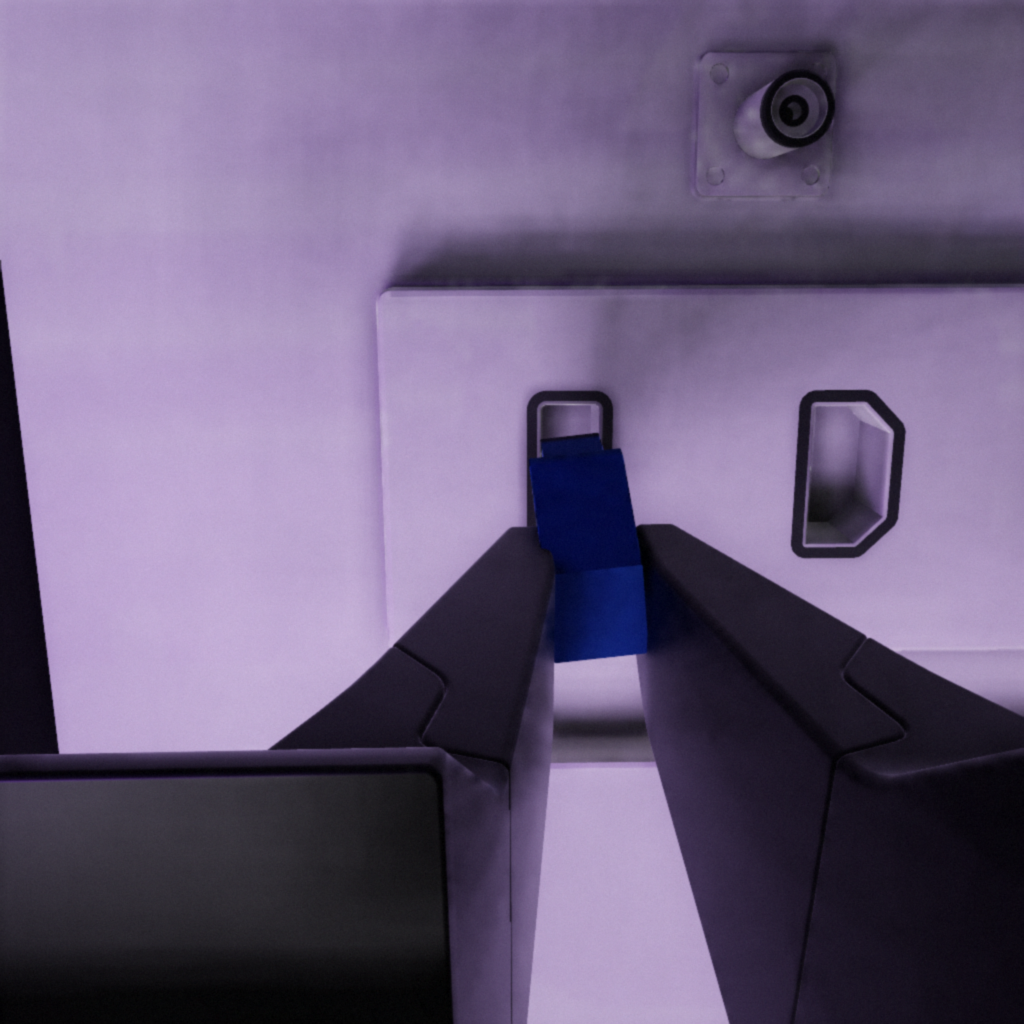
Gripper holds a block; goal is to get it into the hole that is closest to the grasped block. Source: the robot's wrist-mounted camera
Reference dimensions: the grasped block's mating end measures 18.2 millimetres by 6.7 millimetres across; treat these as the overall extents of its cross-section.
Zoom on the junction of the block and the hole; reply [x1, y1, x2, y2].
[430, 370, 770, 710]
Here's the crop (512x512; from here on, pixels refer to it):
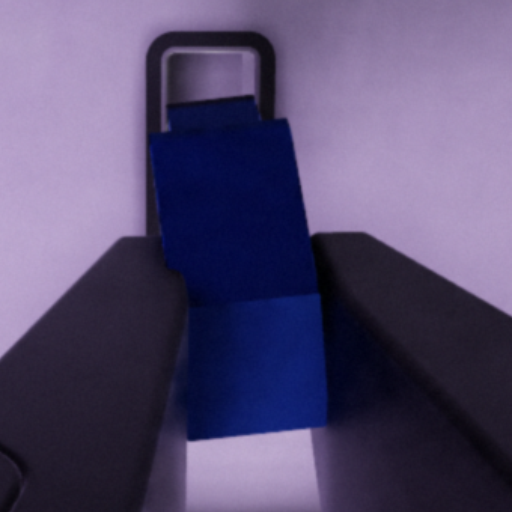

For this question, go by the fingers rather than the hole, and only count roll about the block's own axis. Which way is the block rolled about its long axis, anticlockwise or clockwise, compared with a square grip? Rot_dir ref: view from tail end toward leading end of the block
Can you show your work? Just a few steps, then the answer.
Across its leading end, its midline runs from (177, 213) to (263, 204)
Square in the fingers, that would run from (177, 209) to (263, 208)
So it's rolled about 6° anticlockwise
=> Anticlockwise

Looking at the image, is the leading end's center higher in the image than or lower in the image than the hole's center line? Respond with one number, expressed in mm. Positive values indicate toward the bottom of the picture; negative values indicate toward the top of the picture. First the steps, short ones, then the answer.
Leading end at (220, 208), hole at (209, 163)
Gap along the axis ≈ 15.4 mm
Pushed straight in, it lands at (207, 167)
Its miss has a component of 4.3 px toward the bottom of the picture
Scale that way ≈ 11.16 px/mm
Offset = 4.3 / 11.16 = 0.4 mm
=> 0.4

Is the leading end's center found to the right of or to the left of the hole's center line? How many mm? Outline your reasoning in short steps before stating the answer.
Leading end at (220, 208), hole at (209, 163)
Gap along the axis ≈ 15.4 mm
Pushed straight in, it lands at (207, 167)
Its miss has a component of 2.9 px to the left
Scale that way ≈ 11.4 px/mm
Offset = 2.9 / 11.4 = 0.3 mm
=> 0.3 mm left

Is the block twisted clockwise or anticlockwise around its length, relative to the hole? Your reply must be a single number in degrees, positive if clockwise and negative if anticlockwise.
-7

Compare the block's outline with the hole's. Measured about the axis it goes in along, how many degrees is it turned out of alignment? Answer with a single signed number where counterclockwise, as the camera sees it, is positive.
+7 degrees

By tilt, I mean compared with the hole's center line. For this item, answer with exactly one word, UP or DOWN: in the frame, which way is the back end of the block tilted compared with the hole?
DOWN

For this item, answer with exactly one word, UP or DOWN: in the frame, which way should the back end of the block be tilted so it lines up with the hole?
UP

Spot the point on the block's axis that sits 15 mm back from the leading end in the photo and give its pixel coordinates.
(237, 294)

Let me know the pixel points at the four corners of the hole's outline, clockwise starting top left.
(167, 52), (255, 52), (251, 270), (166, 271)

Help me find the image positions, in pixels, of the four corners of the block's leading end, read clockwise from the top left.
(165, 104), (253, 94), (272, 307), (189, 316)

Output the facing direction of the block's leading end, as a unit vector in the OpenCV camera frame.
[-0.02, -0.40, 0.92]
